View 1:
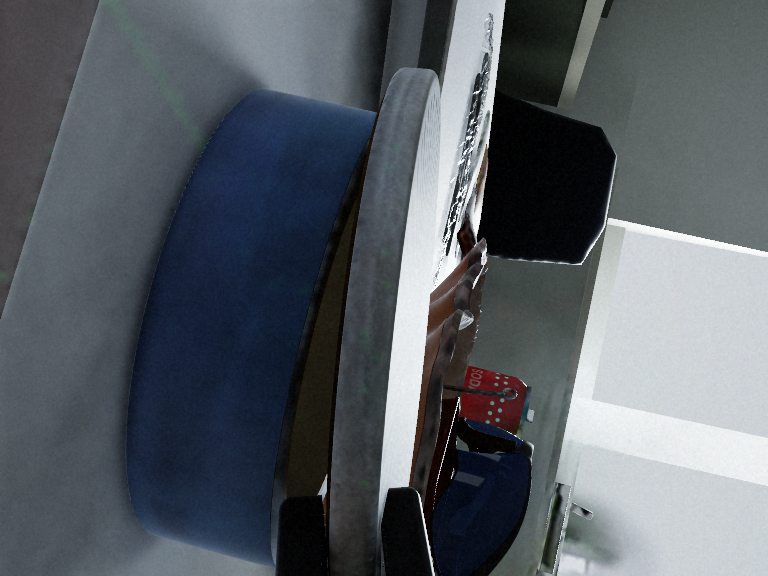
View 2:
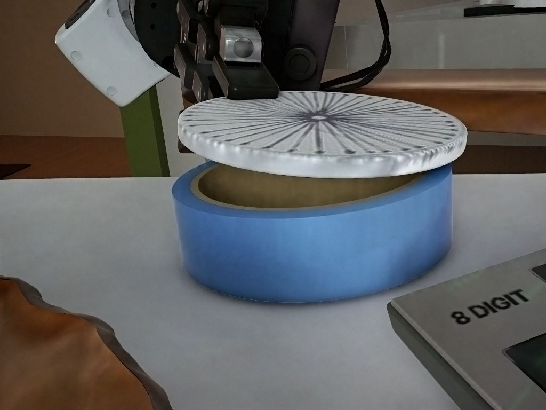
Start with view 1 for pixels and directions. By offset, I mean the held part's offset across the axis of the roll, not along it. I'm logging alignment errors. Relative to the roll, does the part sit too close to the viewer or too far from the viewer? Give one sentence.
It sits too close to the viewer.
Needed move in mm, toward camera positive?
-16 mm
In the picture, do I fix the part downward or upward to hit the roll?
Fix it downward in the picture.
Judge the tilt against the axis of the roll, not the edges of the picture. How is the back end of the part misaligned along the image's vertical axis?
Tilted up
